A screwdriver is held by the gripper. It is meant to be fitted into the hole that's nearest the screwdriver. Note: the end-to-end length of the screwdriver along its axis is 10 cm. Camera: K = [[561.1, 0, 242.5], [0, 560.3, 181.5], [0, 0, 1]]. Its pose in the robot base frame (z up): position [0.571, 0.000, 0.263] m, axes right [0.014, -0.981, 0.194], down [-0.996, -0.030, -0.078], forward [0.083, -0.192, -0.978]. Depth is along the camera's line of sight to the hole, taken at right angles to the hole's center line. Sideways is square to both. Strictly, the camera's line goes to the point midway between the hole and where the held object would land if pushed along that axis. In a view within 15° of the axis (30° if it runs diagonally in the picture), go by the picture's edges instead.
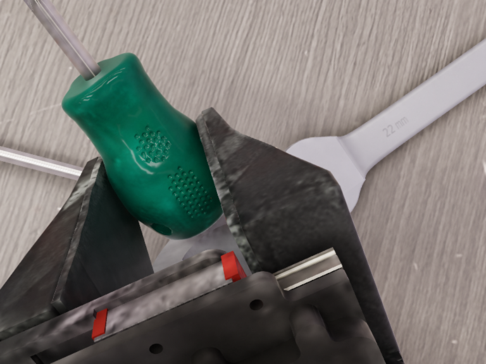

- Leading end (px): (200, 215)
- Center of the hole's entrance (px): (221, 257)
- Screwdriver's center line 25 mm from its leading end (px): (159, 162)
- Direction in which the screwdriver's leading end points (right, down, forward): [0.48, 0.72, 0.50]
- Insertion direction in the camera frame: [0.43, 0.73, 0.53]
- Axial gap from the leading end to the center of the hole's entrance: 18 mm
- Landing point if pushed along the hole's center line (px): (223, 249)
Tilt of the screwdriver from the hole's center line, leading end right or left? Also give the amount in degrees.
3° right
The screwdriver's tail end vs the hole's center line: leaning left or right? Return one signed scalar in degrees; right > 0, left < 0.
-3
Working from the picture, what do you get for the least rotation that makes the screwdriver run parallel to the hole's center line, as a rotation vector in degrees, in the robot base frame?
[3, -2, -2]
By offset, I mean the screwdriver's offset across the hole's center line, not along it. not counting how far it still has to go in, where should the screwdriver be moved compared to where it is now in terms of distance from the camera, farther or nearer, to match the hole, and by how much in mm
nearer, 3 mm
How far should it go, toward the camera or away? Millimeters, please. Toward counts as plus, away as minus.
+3 mm
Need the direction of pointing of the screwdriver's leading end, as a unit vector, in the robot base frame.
[-0.67, -0.59, -0.45]
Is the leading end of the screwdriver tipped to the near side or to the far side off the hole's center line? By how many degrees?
3° to the near side
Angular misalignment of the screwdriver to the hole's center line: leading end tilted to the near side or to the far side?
Near side
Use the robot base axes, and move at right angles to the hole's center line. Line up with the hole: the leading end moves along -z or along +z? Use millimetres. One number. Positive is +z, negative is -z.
3
